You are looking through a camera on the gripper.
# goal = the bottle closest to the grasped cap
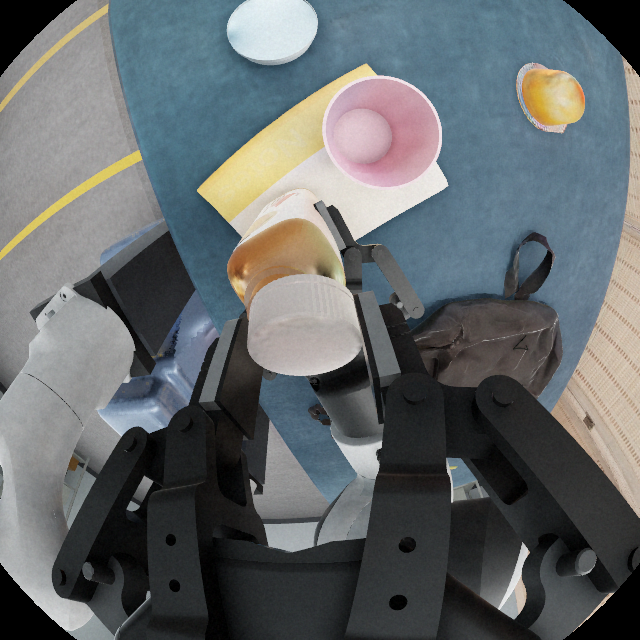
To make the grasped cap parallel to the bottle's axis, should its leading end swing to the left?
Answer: no
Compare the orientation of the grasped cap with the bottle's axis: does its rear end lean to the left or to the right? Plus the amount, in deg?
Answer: 4.9° right
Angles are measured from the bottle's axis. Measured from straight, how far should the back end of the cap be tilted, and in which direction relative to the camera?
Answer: 17.3°, toward the camera
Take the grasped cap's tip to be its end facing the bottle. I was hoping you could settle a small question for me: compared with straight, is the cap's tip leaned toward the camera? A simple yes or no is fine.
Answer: Yes
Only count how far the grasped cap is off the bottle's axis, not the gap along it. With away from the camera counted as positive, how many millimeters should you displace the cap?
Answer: 15.3 mm
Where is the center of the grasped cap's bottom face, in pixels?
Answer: (303, 312)
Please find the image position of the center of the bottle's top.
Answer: (280, 315)
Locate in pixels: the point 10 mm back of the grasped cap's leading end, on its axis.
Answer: (304, 334)
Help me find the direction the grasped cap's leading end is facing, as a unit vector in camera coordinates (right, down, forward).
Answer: [-0.09, -0.80, 0.60]
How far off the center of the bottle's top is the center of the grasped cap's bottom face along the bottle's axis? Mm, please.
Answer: 18.6 mm
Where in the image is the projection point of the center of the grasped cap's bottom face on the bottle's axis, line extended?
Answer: (277, 342)
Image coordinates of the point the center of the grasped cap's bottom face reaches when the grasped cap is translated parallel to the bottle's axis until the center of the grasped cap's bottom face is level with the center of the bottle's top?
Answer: (303, 287)
